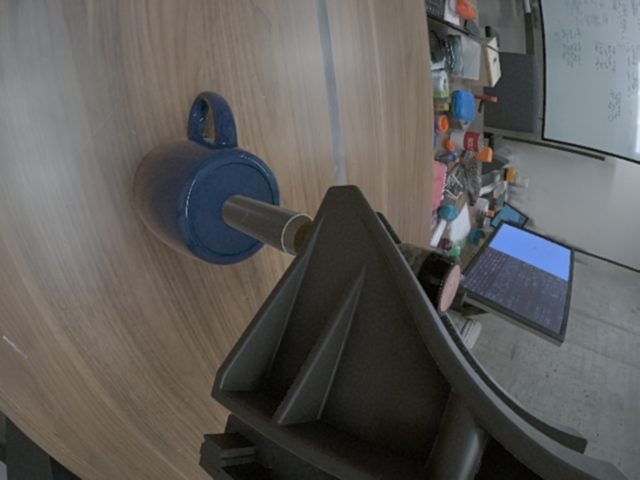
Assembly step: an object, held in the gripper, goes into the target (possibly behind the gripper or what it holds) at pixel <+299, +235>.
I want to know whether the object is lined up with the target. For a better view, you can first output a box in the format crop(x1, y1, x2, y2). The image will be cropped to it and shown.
crop(260, 180, 360, 280)
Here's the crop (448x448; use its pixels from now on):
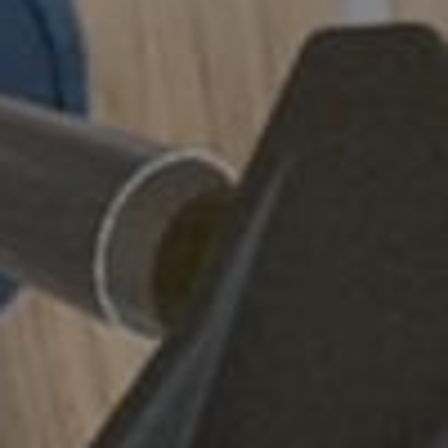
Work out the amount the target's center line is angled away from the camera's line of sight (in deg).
44
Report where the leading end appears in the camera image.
(214, 266)
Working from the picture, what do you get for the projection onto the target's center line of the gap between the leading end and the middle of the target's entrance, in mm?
7
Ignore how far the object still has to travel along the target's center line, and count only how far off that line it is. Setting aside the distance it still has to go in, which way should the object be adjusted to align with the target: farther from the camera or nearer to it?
Farther
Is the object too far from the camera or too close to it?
Too close to the camera, by 2 mm.
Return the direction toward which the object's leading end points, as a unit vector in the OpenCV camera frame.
[-0.71, -0.24, 0.66]
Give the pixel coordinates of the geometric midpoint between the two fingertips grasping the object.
(434, 87)
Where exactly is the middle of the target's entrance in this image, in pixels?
(178, 250)
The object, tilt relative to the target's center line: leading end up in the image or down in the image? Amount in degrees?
2° down
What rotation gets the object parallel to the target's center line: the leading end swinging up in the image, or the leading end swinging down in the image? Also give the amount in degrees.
2° up
